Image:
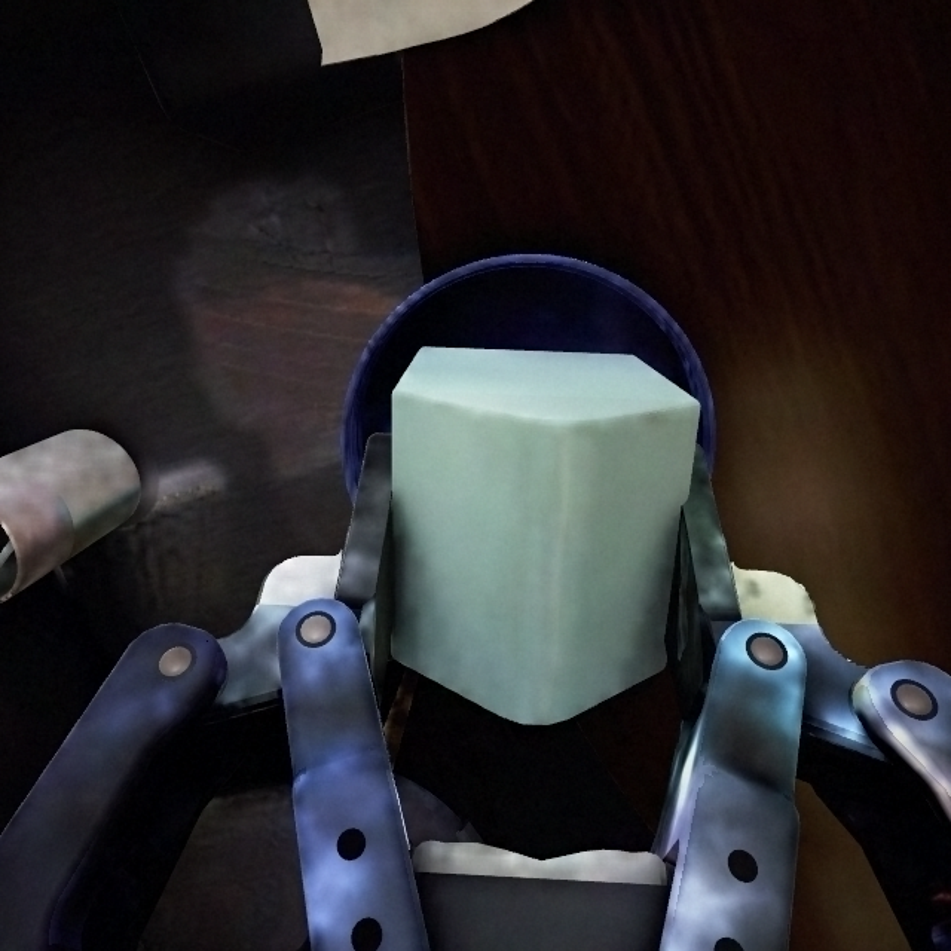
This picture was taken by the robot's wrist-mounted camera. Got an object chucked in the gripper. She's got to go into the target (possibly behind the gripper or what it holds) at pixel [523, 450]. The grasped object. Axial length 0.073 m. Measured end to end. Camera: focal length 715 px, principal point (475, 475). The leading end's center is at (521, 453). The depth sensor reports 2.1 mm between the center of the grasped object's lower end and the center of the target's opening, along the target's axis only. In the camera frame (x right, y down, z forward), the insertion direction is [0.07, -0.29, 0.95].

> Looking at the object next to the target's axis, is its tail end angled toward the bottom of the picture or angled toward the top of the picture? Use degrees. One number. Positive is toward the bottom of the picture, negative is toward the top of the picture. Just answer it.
0

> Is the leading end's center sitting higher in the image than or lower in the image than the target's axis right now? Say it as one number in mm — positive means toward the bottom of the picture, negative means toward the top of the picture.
+0.2

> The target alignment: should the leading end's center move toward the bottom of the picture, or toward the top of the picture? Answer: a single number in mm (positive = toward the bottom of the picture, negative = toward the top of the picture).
-0.2

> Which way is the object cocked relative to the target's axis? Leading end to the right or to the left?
left

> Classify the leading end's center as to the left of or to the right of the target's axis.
left

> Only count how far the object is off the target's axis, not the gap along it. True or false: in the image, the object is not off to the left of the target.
False

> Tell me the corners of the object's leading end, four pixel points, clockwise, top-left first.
(419, 345), (635, 354), (614, 551), (416, 543)

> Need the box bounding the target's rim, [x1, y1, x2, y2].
[346, 260, 707, 613]

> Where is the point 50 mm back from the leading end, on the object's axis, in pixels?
(533, 528)

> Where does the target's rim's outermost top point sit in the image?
(527, 259)

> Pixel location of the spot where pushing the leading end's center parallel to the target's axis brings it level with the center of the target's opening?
(521, 450)

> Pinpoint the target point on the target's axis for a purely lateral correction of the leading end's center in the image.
(523, 452)

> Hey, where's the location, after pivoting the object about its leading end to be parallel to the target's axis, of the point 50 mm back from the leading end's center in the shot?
(517, 526)
